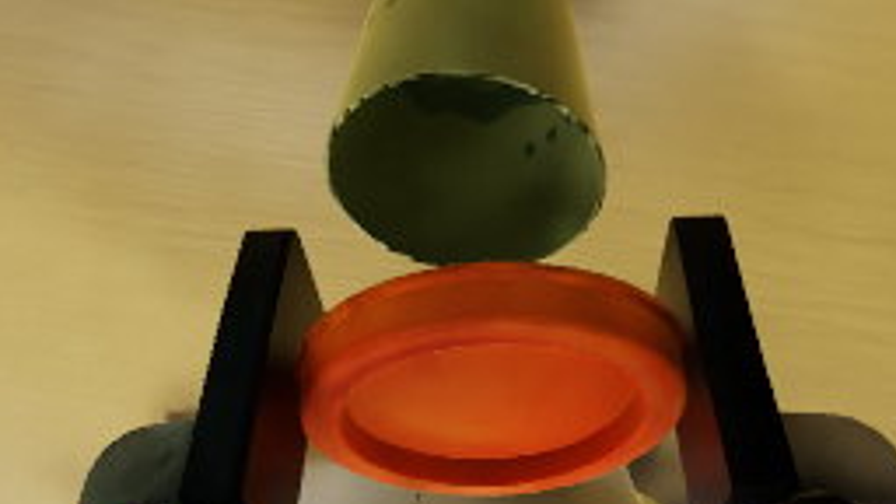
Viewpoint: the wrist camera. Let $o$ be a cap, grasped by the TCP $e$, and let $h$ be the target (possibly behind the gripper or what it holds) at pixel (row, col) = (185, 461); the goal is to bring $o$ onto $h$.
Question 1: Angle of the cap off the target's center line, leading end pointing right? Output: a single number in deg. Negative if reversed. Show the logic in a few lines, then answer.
Leading end at [490, 372]
10 mm back along its center line: [494, 442]
If it were straight, that would be at [483, 442]
The difference has a component of 10.9 px right
At about 7.88 px/mm, that's 10.9 / 7.88 = 1.4 mm
Its rear end leans asin(1.4 / 10) = 8° that way, so its leading end points left
Final answer: -8
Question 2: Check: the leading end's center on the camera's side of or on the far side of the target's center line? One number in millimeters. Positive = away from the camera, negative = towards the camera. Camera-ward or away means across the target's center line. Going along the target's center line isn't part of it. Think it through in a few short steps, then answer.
Leading end at [490, 372], target at [461, 185]
Gap along the axis ≈ 30.8 mm
Pushed straight on, it lands at [509, 202]
Its miss has a component of 9.8 px away from the camera
Scale that way ≈ 4.21 px/mm
Offset = 9.8 / 4.21 = 2.3 mm
Final answer: 2.3
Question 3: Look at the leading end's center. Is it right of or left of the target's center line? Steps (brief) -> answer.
Leading end at [490, 372], target at [461, 185]
Gap along the axis ≈ 30.8 mm
Pushed straight on, it lands at [509, 202]
Its miss has a component of 50.1 px right
Scale that way ≈ 6.31 px/mm
Offset = 50.1 / 6.31 = 7.9 mm
Final answer: Right
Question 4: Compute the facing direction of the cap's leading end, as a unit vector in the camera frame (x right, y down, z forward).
[-0.02, -0.77, 0.64]
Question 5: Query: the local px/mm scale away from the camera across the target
4.3
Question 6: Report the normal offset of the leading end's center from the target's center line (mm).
8.3 mm
